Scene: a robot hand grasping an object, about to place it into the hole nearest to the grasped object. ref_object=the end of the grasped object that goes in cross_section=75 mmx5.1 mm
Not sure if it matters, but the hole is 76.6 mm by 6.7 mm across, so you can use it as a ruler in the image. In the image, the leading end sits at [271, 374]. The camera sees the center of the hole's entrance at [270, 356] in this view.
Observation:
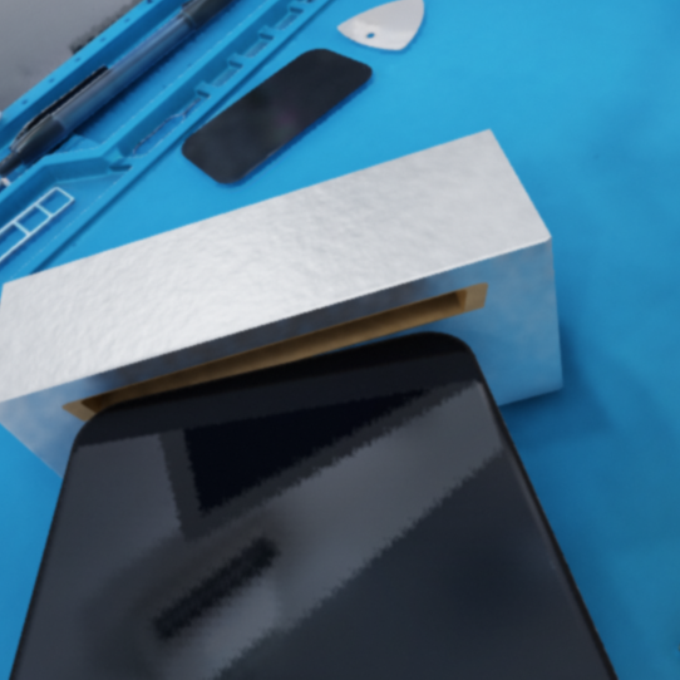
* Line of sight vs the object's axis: 41°
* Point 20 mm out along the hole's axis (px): [284, 453]
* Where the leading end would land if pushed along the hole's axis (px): [270, 367]
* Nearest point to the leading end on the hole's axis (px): [271, 362]
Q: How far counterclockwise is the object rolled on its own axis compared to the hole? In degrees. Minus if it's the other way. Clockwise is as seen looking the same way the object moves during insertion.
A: -4
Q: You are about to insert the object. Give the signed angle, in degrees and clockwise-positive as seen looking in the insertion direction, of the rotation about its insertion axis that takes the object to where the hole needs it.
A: -4°
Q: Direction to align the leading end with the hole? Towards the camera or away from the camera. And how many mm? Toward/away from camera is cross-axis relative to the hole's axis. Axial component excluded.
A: Towards, 4 mm
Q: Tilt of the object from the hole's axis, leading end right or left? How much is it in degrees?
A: Right, 4°
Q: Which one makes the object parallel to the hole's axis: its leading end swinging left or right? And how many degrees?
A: Left, 4°
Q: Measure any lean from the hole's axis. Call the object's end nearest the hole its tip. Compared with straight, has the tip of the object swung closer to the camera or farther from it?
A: farther
